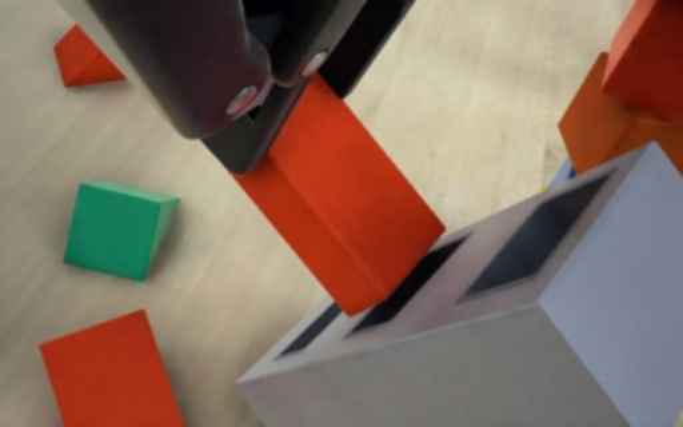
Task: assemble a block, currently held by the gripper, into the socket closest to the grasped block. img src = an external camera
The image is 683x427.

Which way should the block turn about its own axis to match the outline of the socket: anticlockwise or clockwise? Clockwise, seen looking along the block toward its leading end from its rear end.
Clockwise

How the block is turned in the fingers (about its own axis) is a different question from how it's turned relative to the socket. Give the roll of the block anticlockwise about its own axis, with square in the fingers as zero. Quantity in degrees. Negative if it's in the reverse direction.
+9.4
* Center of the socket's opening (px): (409, 284)
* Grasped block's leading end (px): (400, 272)
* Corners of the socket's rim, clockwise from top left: (425, 255), (468, 235), (390, 320), (349, 333)
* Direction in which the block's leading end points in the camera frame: [0.63, 0.77, 0.04]
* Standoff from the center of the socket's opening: 3.4 mm
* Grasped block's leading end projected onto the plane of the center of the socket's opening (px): (409, 284)
